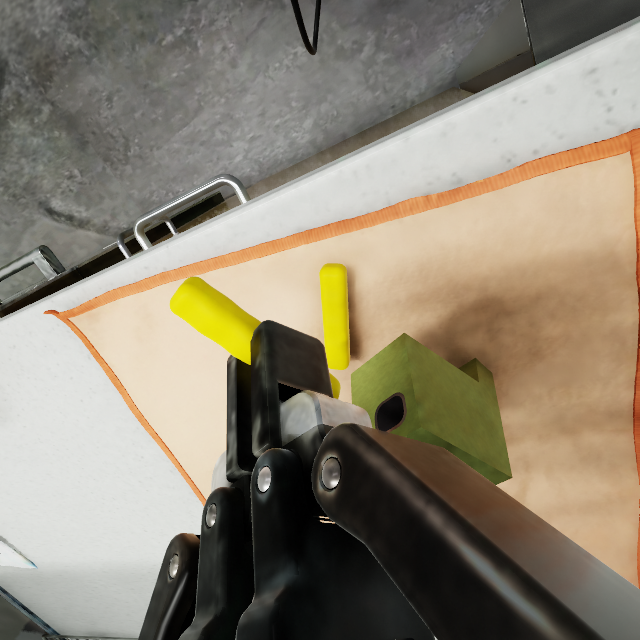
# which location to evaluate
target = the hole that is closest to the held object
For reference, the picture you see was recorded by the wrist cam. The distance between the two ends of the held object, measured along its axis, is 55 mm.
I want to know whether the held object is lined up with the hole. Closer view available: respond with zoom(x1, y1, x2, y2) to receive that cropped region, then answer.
zoom(180, 290, 430, 540)
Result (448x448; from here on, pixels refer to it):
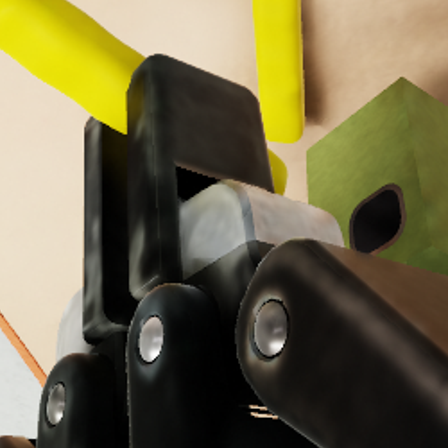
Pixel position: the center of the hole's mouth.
(376, 221)
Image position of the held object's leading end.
(273, 197)
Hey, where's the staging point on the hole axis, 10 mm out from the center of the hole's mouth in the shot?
(336, 199)
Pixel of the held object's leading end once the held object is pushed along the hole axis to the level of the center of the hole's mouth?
(370, 248)
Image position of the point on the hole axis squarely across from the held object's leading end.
(281, 169)
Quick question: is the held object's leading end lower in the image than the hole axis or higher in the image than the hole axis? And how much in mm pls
4.7 mm lower
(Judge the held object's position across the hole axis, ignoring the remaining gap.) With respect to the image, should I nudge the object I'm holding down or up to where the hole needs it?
up
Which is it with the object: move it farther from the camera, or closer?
Move it farther from the camera, 2.0 mm.
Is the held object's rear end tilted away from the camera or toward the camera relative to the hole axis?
Away
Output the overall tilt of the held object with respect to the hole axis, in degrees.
10
